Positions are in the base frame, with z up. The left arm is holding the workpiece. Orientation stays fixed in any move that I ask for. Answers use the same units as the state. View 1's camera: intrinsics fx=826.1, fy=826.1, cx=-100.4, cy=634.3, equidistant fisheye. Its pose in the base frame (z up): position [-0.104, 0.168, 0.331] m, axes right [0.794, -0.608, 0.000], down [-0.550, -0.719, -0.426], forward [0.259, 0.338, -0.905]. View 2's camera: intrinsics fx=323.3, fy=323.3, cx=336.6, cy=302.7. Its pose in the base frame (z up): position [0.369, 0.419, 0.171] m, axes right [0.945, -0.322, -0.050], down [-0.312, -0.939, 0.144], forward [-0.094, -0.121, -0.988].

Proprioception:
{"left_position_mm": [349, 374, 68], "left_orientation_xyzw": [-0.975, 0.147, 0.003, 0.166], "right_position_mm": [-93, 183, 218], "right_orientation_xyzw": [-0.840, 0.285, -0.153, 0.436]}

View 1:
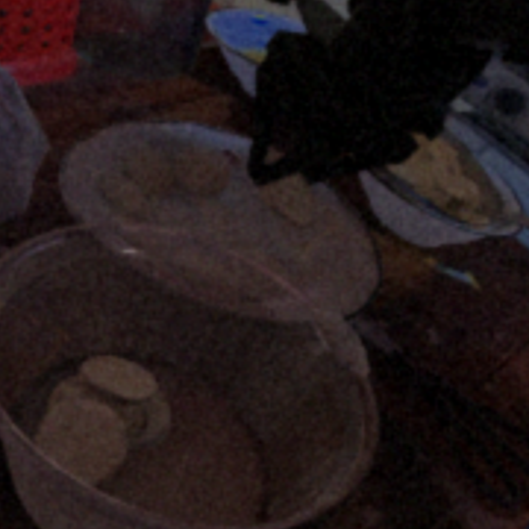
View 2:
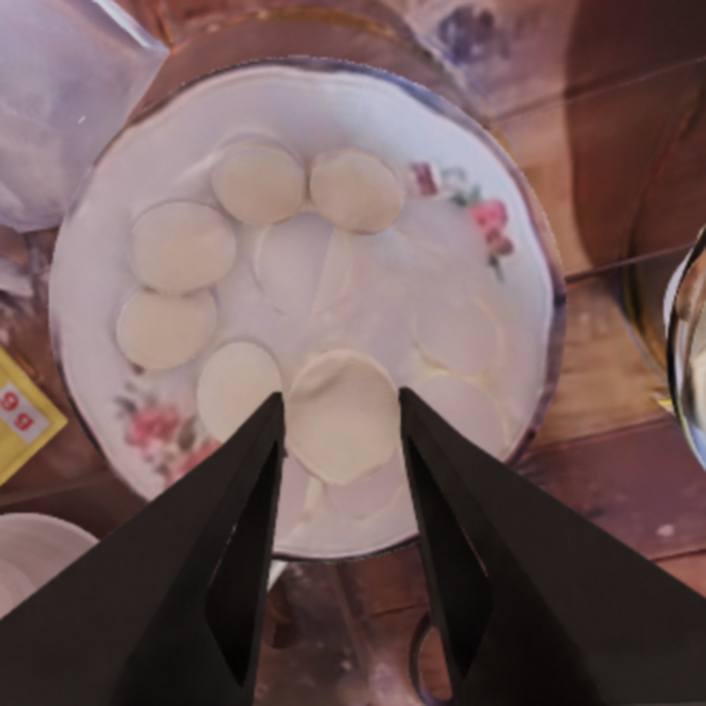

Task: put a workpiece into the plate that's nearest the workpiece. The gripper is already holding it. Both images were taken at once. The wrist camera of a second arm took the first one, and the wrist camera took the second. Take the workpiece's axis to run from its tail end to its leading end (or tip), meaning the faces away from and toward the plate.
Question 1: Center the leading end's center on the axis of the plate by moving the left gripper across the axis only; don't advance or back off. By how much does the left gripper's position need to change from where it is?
[-14, 21, 0]
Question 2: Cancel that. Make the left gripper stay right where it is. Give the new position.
[349, 374, 68]
